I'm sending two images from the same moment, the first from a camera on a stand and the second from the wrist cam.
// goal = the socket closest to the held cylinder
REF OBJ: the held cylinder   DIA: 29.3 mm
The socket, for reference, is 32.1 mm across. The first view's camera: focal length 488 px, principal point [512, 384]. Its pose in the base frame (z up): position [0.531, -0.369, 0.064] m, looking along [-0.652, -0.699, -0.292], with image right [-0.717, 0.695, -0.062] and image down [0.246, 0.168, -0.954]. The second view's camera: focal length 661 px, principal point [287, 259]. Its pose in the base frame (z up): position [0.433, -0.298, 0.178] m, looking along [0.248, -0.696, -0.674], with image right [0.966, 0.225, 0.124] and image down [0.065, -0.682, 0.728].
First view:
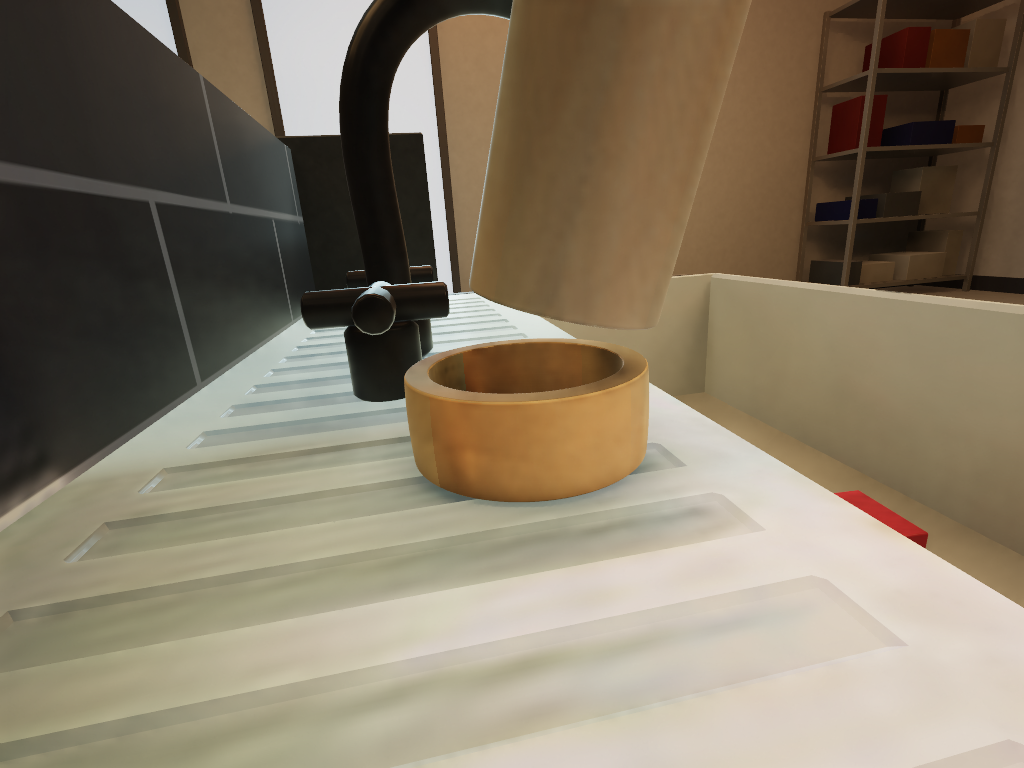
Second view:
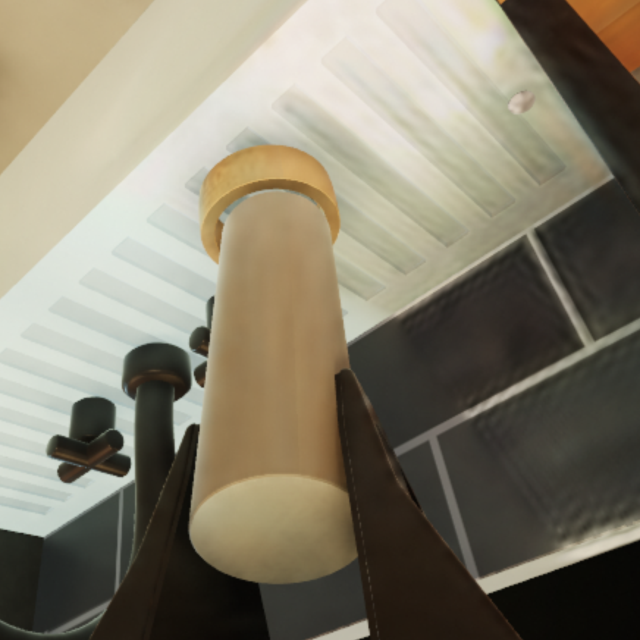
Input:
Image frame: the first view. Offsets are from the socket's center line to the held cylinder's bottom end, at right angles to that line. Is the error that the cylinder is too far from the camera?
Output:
No
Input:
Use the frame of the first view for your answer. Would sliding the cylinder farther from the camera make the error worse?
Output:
No
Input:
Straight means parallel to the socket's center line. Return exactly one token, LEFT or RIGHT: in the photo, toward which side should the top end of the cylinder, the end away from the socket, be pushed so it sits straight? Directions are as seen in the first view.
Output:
LEFT
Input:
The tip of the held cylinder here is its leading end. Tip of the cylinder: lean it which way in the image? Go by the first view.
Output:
Right
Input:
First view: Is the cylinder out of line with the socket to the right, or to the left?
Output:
right
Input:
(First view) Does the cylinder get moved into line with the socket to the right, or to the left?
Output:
left
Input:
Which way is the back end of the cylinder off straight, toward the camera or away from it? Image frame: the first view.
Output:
Toward the camera, by 2°.
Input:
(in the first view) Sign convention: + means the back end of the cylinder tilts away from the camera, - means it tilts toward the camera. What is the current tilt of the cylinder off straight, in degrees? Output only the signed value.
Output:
-2
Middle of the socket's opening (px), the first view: [524, 362]
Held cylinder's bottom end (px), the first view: [562, 304]
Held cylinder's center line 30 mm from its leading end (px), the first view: [610, 86]
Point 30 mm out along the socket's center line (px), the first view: [514, 172]
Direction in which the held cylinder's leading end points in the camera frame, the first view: [-0.18, 0.93, 0.32]
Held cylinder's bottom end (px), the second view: [276, 238]
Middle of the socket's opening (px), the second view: [271, 232]
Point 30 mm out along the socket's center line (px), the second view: [283, 314]
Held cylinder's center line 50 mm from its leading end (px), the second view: [278, 367]
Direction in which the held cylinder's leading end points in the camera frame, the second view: [-0.02, -0.56, 0.83]
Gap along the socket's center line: 10.2 mm
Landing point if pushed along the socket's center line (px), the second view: [272, 212]
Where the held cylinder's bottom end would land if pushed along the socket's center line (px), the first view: [564, 367]
